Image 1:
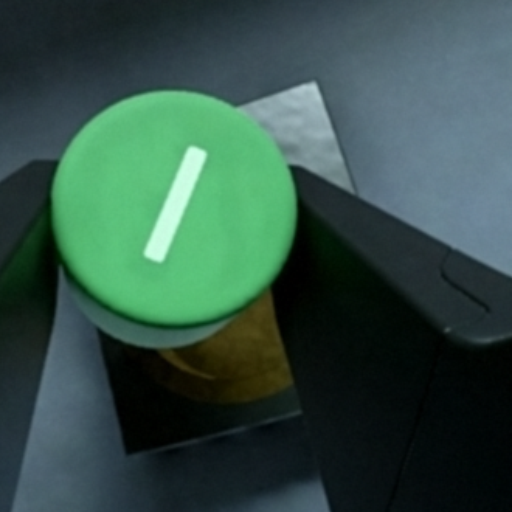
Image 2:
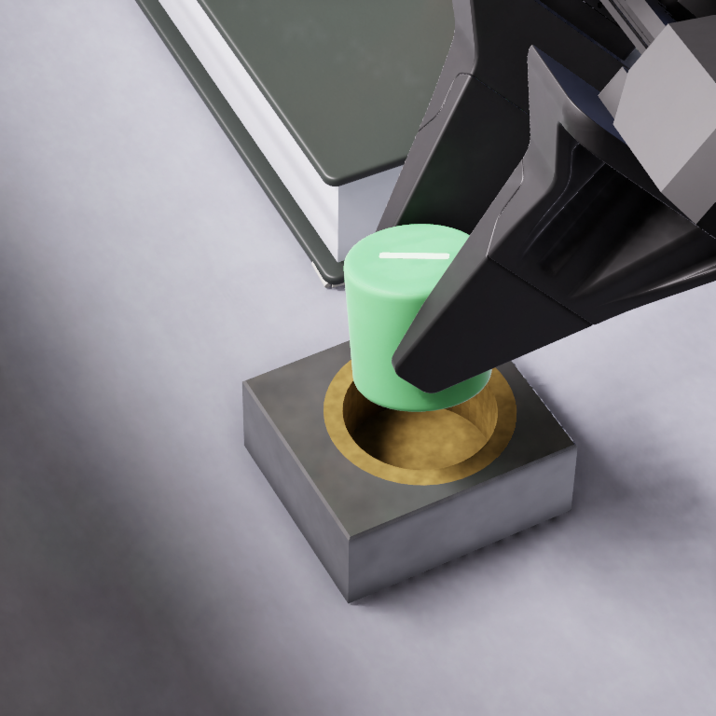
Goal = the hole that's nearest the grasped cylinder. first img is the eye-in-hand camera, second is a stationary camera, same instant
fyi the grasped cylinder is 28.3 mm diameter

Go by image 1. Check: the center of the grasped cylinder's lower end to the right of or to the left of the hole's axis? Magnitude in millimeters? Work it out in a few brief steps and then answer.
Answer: Leading end at (159, 252), hole at (226, 280)
Gap along the axis ≈ 18.9 mm
Pushed straight in, it lands at (184, 272)
Its miss has a component of 41.4 px to the left
Scale that way ≈ 5.97 px/mm
Offset = 41.4 / 5.97 = 6.9 mm
Answer: left, 6.9 mm
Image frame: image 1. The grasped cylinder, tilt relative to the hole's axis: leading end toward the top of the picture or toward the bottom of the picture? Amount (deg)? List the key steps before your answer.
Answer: Leading end at (159, 252)
20 mm back along its center line: (170, 220)
If it were straight, that would be at (123, 223)
The difference has a component of 1.4 px toward the top of the picture
At about 7.91 px/mm, that's 1.4 / 7.91 = 0.2 mm
Its rear end leans asin(0.2 / 20) = 1° that way, so its leading end points toward the bottom of the picture
Answer: down, 1 degree
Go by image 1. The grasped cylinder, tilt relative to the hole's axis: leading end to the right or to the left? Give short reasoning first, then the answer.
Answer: Leading end at (159, 252)
20 mm back along its center line: (170, 220)
If it were straight, that would be at (123, 223)
The difference has a component of 45.3 px to the right
At about 7.97 px/mm, that's 45.3 / 7.97 = 5.7 mm
Its rear end leans asin(5.7 / 20) = 17° that way, so its leading end points to the left
Answer: left
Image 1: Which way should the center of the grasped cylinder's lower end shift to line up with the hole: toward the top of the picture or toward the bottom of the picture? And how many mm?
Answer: down, 1.9 mm
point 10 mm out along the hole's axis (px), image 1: (217, 271)
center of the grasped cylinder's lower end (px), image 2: (422, 376)
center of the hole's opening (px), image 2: (420, 410)
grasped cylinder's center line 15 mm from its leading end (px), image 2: (418, 313)
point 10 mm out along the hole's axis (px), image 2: (421, 378)
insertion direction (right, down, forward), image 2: [-0.01, 0.67, 0.74]
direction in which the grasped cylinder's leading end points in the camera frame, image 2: [0.07, 0.84, 0.53]
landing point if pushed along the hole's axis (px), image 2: (420, 436)
